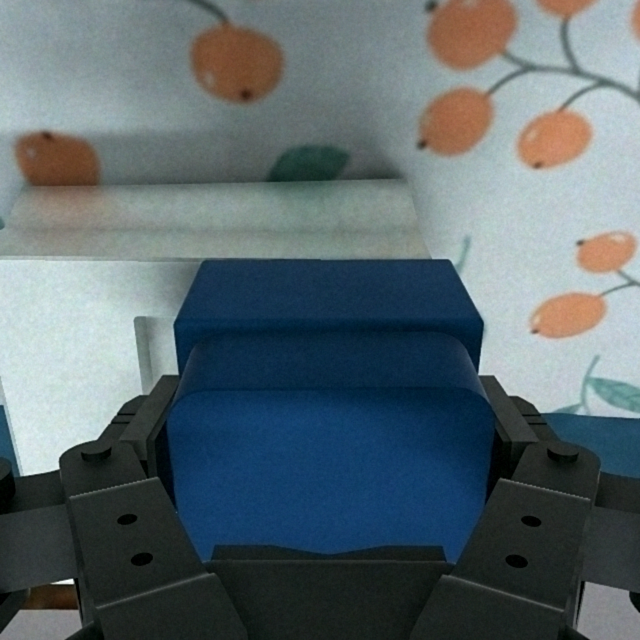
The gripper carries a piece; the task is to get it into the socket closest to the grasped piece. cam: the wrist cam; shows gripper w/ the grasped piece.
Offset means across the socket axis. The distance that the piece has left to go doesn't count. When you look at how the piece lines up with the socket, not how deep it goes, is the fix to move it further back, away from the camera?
Yes
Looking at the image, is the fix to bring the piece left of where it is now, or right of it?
The fix is to bring it left.
